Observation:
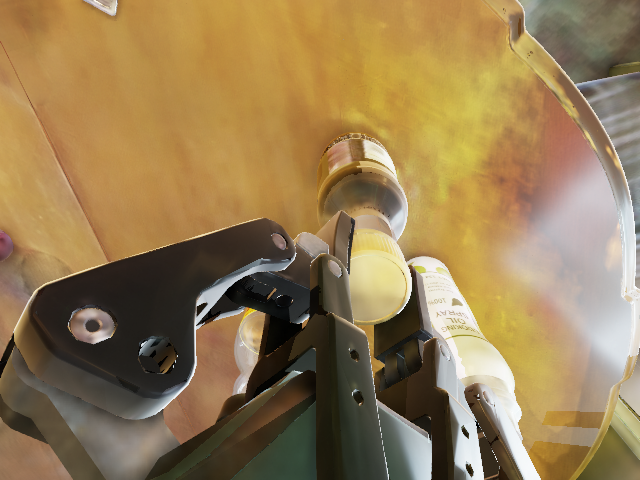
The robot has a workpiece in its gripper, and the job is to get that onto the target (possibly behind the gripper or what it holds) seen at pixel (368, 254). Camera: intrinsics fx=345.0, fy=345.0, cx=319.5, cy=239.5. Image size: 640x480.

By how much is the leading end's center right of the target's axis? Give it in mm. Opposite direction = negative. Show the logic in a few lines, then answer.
Leading end at (362, 265), target at (368, 254)
Gap along the axis ≈ 15.2 mm
Pushed straight on, it lands at (360, 250)
Its miss has a component of 7.7 px left
Scale that way ≈ 2.21 px/mm
Offset = 7.7 / 2.21 = 3.5 mm
Answer: -3.5
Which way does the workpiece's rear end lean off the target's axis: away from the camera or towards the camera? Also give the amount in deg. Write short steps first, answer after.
Leading end at (362, 265)
20 mm back along its center line: (367, 290)
If it were straight, that would be at (366, 291)
The difference has a component of 0.3 px towards the camera
At about 2.39 px/mm, that's 0.3 / 2.39 = 0.1 mm
Its rear end leans asin(0.1 / 20) = 0° that way
Answer: 0 degrees
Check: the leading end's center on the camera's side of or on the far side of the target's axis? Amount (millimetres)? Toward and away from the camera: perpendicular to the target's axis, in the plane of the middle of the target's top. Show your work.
Leading end at (362, 265), target at (368, 254)
Gap along the axis ≈ 15.2 mm
Pushed straight on, it lands at (360, 250)
Its miss has a component of 5.1 px towards the camera
Scale that way ≈ 1.99 px/mm
Offset = 5.1 / 1.99 = 2.6 mm
Answer: 2.6 mm to the camera's side
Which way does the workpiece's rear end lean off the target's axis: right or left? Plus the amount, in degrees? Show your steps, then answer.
Leading end at (362, 265)
20 mm back along its center line: (367, 290)
If it were straight, that would be at (366, 291)
The difference has a component of 1.4 px right
At about 2.78 px/mm, that's 1.4 / 2.78 = 0.5 mm
Its rear end leans asin(0.5 / 20) = 1° that way, so its leading end points left
Answer: 1 degree right
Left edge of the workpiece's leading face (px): (322, 272)
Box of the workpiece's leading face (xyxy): [322, 228, 402, 300]
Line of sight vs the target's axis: 26 degrees
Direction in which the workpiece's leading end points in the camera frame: [0.03, -0.38, 0.93]
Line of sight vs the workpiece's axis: 27 degrees
